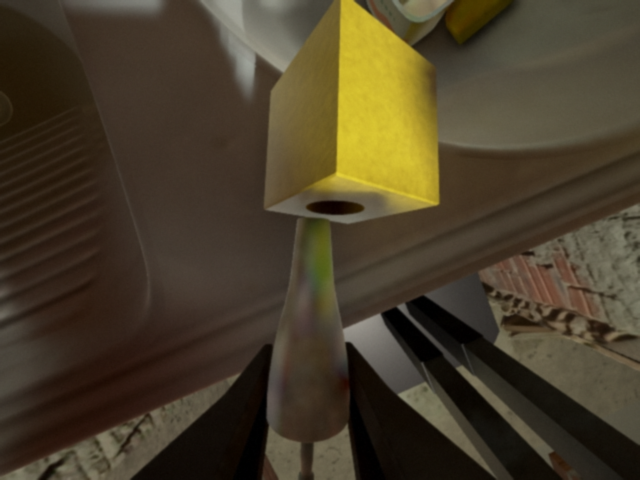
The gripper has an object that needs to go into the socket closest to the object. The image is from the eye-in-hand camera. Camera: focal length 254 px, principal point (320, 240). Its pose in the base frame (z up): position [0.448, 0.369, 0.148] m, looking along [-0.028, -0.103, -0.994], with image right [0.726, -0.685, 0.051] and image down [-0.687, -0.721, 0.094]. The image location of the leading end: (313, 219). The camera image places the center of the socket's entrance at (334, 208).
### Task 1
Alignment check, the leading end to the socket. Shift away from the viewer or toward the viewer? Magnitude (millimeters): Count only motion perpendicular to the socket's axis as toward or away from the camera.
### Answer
3.6 mm toward
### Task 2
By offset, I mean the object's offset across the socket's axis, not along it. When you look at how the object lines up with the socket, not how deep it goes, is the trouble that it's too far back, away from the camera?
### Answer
Yes
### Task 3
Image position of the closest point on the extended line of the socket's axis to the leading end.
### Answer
(334, 217)
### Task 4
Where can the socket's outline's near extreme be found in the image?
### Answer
(336, 200)
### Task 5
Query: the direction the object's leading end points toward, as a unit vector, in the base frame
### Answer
[0.71, 0.70, -0.12]
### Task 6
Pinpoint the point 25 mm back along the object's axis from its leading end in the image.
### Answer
(311, 287)
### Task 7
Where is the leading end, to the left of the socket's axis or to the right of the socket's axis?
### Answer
Left
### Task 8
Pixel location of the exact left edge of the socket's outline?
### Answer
(305, 207)
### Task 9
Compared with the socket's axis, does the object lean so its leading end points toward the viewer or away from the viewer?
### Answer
Toward
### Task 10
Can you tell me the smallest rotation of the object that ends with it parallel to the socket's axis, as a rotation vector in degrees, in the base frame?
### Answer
[-4, 4, -1]
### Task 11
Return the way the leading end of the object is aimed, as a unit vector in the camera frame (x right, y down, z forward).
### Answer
[0.03, -1.00, 0.03]
